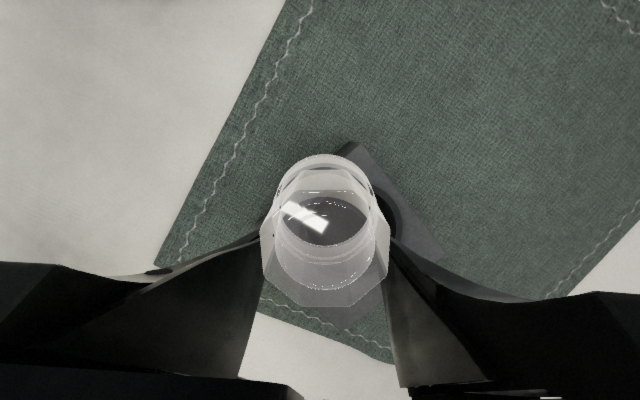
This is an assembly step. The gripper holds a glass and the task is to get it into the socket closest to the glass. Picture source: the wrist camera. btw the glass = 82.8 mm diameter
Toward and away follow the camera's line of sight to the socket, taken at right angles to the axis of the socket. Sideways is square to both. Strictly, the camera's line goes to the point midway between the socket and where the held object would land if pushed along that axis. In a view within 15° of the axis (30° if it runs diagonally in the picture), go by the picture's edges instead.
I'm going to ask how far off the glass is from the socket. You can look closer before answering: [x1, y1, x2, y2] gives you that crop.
[200, 20, 440, 260]
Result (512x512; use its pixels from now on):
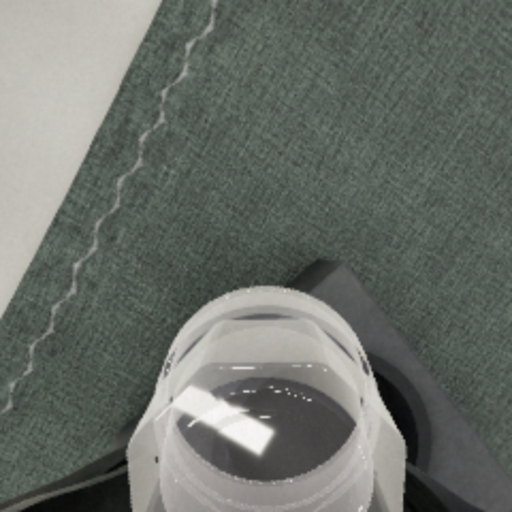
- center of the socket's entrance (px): (323, 454)
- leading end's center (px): (266, 391)
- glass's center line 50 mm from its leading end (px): (266, 435)
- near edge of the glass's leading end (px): (223, 295)
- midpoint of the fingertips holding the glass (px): (267, 448)
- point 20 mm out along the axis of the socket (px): (333, 475)
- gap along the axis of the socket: 4.9 mm
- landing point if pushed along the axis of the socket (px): (264, 387)
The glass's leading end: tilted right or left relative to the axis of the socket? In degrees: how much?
right, 5 deg
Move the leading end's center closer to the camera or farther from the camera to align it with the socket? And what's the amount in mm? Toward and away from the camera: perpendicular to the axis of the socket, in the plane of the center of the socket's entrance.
farther, 38.2 mm
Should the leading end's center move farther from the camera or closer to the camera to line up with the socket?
farther
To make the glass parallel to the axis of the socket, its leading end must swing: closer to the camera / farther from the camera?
closer
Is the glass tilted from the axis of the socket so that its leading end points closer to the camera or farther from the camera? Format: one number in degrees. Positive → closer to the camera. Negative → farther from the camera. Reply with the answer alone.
-3
